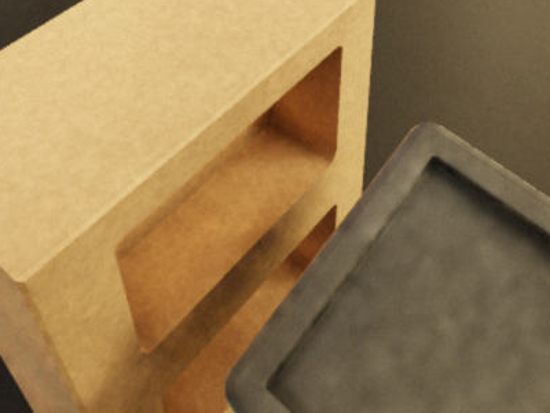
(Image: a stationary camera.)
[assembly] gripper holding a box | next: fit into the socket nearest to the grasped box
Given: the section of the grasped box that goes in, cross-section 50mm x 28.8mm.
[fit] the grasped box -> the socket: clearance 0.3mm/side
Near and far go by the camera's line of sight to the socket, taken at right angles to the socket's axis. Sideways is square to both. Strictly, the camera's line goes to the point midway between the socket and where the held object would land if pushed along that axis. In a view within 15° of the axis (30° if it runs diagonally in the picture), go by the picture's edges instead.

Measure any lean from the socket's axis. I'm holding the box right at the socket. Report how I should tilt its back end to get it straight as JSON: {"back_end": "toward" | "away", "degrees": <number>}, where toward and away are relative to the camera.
{"back_end": "toward", "degrees": 6}
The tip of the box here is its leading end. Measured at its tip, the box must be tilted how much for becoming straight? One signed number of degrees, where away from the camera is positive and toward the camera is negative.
+6°
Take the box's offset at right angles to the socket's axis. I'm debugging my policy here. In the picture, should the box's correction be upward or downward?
Upward
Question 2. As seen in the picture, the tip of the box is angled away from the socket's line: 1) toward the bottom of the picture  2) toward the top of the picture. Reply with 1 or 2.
2
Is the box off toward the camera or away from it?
away
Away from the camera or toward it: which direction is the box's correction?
Toward the camera.
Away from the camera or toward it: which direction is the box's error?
Away from the camera.
